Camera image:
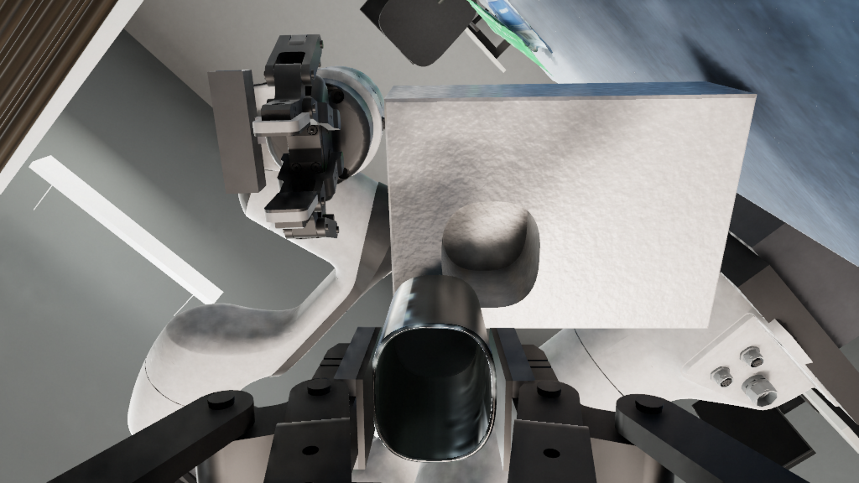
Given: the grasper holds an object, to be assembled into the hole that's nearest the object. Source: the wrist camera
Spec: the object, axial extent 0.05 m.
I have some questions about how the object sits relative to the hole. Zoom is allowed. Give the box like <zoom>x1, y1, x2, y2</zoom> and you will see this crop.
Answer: <zoom>270, 113, 640, 483</zoom>
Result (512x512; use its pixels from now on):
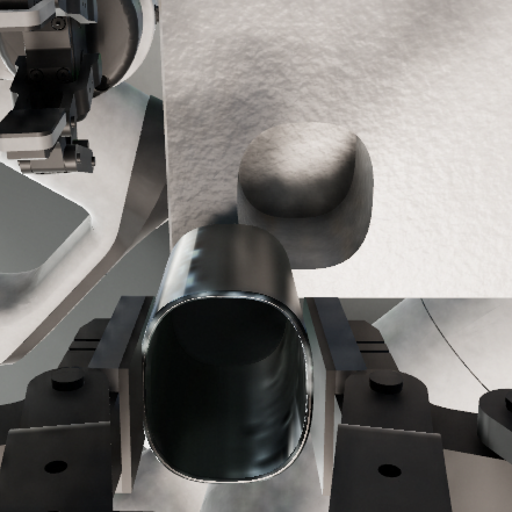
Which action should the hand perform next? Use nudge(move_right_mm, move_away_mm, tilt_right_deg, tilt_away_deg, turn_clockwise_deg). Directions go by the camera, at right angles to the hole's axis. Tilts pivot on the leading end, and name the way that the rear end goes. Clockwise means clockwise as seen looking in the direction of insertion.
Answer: nudge(19.9, -22.1, -1, 11, 0)
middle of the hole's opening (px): x=304, y=198
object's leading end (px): x=229, y=295
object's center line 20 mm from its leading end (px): x=228, y=327
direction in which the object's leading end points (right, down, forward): [0.02, -0.19, 0.98]
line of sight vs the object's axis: 20°
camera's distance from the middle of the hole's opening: 18.2 cm
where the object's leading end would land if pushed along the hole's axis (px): x=229, y=283
